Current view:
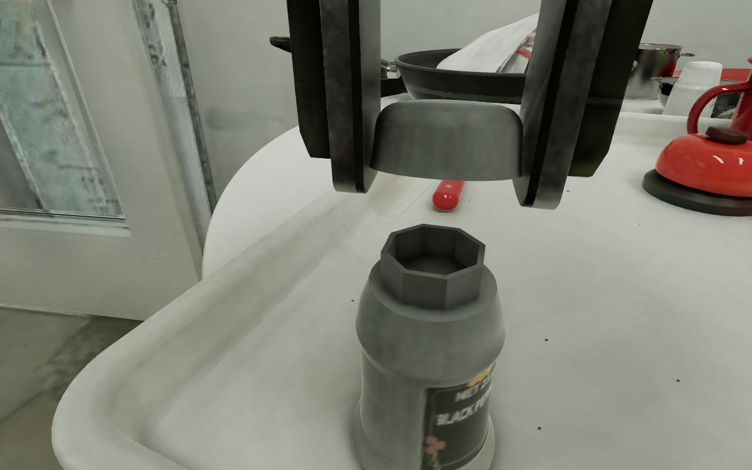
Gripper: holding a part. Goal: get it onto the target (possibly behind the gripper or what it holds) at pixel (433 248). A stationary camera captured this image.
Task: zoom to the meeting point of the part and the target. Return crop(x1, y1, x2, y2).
crop(250, 90, 520, 360)
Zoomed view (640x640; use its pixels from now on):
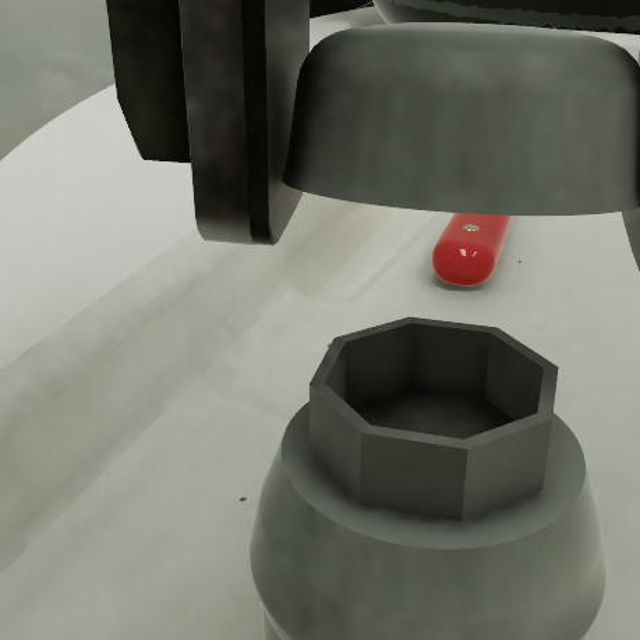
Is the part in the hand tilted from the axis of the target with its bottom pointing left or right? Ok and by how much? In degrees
1° left
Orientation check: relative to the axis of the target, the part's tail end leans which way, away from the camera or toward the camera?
Away
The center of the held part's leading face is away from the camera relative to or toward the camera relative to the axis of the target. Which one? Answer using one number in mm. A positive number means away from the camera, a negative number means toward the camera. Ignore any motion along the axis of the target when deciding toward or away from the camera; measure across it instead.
-1.5
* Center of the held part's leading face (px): (459, 185)
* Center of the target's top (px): (435, 375)
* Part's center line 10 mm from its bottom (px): (469, 67)
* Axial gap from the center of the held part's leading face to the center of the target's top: 20.4 mm
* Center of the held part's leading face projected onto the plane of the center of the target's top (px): (444, 383)
